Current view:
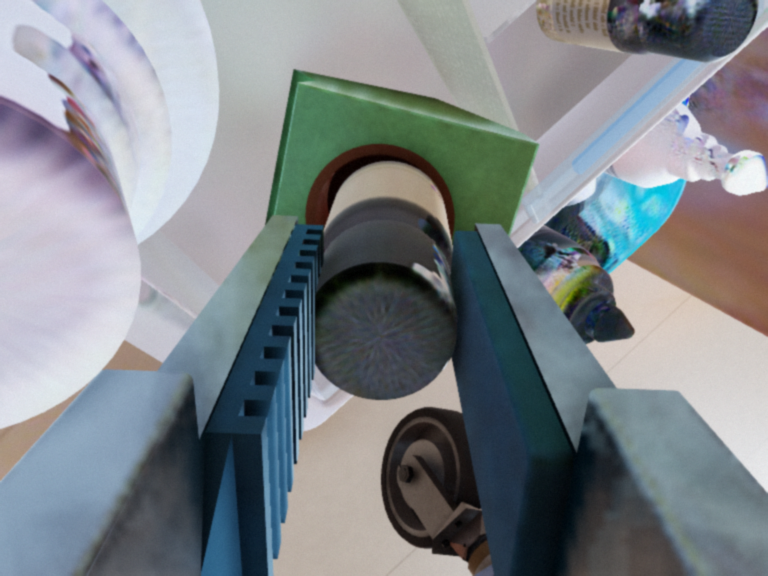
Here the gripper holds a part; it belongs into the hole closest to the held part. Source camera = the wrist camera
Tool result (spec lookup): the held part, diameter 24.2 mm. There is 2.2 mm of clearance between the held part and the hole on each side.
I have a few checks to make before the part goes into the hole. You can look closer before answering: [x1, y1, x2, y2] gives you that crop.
[220, 60, 540, 380]
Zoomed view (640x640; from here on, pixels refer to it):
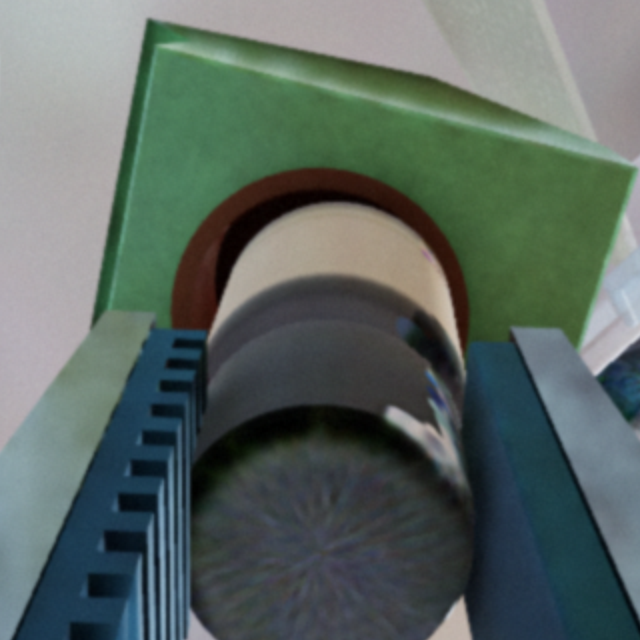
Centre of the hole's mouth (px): (319, 320)
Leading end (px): (337, 312)
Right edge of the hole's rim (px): (448, 322)
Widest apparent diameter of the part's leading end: 224 px
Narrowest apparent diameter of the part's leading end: 217 px
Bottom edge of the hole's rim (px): (319, 442)
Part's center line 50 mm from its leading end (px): (323, 503)
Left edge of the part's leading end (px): (225, 311)
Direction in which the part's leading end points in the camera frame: [0.03, -0.38, 0.93]

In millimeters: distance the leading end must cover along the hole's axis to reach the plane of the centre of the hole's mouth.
Can't tell exactly when looking along the axis: about 0 to 13 mm. A side view would settle it.
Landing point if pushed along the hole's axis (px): (339, 306)
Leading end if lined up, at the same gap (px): (317, 326)

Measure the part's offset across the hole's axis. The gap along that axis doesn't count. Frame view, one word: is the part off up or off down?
up

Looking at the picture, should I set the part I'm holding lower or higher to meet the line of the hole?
lower

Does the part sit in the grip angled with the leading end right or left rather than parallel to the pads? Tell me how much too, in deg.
Right, 2°

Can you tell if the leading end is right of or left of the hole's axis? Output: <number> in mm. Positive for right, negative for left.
+2

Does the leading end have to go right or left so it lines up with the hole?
Left

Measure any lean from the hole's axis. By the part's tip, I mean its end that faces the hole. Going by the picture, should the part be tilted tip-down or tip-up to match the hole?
tip-down

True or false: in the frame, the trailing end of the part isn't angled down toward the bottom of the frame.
False

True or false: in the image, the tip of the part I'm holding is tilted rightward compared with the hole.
False

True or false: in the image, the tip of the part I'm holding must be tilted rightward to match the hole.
True
